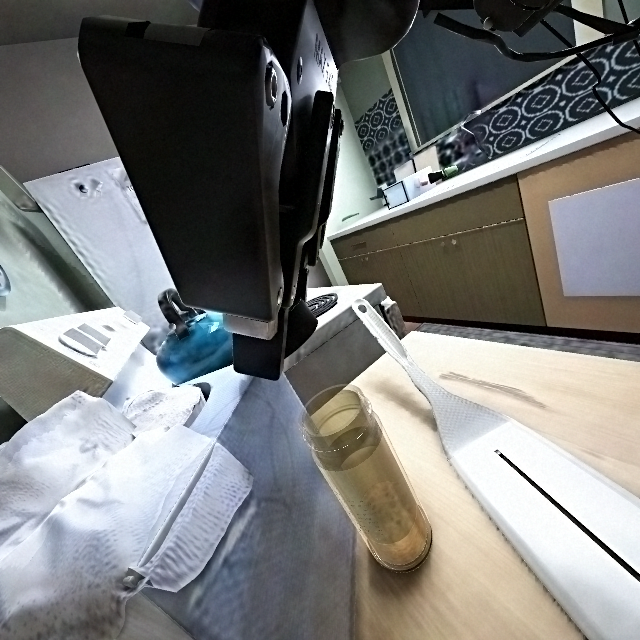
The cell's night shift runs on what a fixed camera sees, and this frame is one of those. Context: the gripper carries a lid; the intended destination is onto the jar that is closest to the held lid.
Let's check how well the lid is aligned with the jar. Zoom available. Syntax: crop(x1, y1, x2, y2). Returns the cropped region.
crop(230, 280, 410, 460)
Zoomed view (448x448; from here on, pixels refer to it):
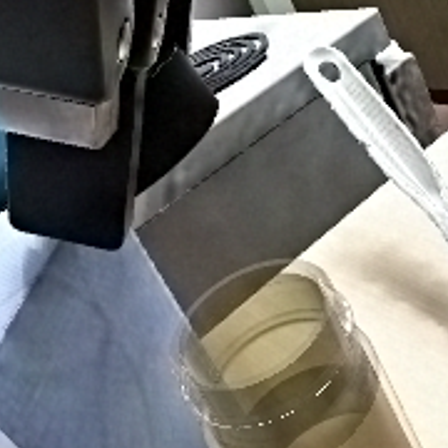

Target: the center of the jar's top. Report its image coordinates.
x=249, y=318

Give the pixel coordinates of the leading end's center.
x=138, y=157

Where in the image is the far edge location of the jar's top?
x=225, y=277

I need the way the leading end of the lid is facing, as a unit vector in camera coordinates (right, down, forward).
[0.55, 0.78, 0.28]

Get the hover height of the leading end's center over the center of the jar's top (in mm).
35.3 mm

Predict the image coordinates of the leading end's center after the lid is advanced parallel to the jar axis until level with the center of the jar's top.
x=211, y=285

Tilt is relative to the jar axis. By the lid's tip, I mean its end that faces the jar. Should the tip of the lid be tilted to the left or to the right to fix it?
The tip should be tilted to the left.

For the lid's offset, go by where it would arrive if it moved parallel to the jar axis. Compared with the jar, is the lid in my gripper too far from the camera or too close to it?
It's too far from the camera.

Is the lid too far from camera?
Yes

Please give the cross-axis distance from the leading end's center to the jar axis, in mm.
18.8 mm
